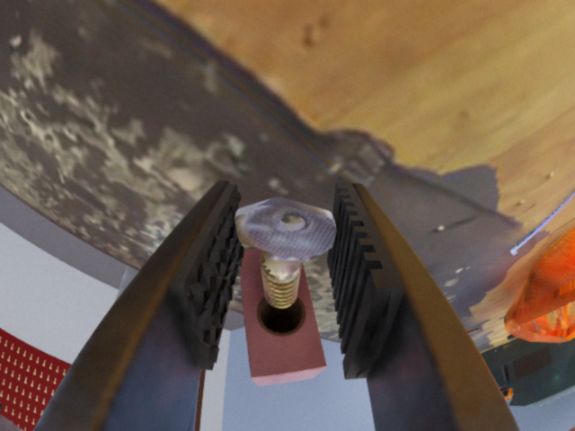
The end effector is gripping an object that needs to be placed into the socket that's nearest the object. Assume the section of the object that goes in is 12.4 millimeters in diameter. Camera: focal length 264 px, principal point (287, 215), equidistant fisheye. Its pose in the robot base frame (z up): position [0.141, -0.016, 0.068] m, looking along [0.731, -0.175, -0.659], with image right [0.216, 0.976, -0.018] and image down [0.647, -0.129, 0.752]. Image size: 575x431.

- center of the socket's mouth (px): (281, 312)
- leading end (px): (280, 294)
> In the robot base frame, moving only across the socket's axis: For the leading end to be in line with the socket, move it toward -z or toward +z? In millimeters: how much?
+z, 6.4 mm
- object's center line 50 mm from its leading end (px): (281, 212)
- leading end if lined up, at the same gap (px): (281, 310)
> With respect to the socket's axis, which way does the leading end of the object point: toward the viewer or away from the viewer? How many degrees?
away, 3°
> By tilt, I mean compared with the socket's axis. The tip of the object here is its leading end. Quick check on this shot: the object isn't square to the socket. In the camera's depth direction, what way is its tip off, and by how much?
Away from the camera, 3°
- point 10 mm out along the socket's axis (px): (281, 302)
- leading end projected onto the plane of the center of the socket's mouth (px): (280, 297)
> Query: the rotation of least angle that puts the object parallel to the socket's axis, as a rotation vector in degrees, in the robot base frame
[-1, -3, -1]
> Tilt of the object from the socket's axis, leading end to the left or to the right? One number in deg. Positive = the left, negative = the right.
-1
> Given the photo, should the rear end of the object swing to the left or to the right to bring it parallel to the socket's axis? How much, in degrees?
right, 1°
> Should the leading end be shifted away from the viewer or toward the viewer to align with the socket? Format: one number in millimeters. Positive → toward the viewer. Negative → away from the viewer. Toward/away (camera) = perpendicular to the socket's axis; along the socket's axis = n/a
+6.4
